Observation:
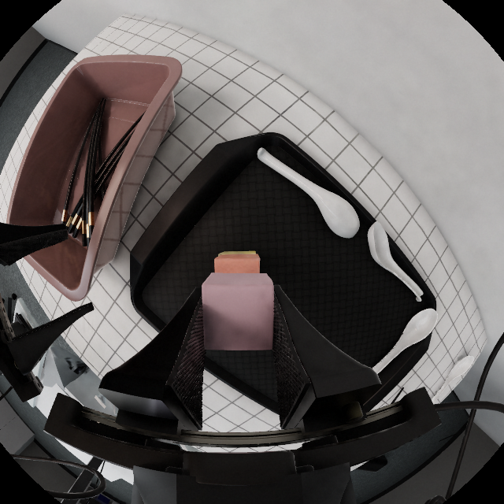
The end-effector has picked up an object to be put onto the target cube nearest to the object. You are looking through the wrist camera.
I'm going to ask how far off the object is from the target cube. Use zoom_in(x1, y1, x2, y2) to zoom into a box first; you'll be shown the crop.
zoom_in(160, 230, 270, 340)
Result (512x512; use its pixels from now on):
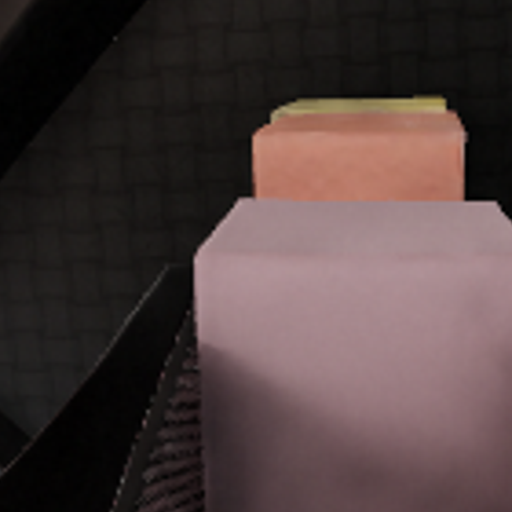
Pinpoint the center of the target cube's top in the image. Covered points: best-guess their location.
(359, 235)
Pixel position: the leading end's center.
(366, 324)
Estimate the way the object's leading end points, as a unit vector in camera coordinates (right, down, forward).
[-0.05, -0.07, 1.00]
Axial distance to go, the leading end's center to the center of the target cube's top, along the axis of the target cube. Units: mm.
Can't tell exactly from nearly end-on: about 23 to 40 mm. A side view would settle it.
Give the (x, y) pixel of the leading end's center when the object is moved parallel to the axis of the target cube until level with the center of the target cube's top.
(380, 268)
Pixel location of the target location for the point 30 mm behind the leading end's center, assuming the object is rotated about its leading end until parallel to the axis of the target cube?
(347, 406)
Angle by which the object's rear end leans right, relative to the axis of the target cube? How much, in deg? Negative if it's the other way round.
4
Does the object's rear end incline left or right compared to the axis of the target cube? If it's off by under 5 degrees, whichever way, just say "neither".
neither
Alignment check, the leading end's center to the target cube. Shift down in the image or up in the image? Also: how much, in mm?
Up, 5 mm
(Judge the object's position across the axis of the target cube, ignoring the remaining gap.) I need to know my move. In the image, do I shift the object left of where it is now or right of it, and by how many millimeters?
Left of it, 3 mm
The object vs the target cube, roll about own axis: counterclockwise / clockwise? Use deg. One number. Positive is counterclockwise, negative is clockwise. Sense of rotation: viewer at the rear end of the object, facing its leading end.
-2
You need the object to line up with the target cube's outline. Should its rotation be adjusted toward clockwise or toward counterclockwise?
It should be adjusted toward counterclockwise.
